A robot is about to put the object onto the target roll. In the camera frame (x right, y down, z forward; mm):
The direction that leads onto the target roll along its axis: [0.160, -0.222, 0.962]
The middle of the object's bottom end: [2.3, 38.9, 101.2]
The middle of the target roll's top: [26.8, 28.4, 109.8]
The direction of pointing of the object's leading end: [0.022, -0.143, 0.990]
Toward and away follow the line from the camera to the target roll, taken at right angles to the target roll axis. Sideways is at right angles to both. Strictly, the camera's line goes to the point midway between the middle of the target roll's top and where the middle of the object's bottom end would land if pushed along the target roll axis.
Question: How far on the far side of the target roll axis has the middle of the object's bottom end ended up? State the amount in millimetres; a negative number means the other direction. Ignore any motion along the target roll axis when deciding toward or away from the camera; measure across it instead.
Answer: 8.7
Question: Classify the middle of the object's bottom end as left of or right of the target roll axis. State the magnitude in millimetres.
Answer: left, 22.3 mm
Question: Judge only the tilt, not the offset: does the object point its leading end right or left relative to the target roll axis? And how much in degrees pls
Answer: left, 7.8°
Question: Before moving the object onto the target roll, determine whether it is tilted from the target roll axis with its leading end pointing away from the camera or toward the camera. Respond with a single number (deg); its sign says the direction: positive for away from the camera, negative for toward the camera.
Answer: 5.0
